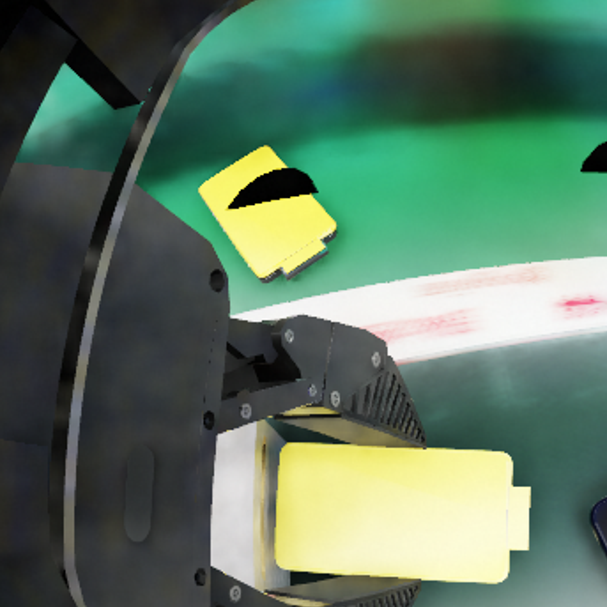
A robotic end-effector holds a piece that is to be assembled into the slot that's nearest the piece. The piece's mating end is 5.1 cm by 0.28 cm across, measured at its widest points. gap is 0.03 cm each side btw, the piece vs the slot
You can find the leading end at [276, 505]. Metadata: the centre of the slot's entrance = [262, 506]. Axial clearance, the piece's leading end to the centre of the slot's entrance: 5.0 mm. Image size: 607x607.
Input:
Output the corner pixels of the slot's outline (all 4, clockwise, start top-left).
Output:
[262, 442], [265, 444], [264, 572], [261, 571]
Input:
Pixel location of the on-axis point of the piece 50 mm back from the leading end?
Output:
[393, 512]
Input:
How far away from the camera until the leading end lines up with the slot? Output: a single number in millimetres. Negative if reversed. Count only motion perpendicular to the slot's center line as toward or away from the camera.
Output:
-3.6
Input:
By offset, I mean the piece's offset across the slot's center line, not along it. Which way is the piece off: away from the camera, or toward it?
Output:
away
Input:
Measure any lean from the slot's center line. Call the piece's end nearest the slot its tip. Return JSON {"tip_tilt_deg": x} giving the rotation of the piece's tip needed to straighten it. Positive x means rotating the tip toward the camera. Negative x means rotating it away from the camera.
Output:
{"tip_tilt_deg": 6}
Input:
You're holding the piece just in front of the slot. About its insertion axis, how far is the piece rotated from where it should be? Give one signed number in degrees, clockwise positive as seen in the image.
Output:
-9°
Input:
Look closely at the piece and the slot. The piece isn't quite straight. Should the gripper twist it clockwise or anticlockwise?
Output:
clockwise
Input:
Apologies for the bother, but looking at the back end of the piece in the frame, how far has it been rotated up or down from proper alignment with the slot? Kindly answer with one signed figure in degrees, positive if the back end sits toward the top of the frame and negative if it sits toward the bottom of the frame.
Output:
-6°
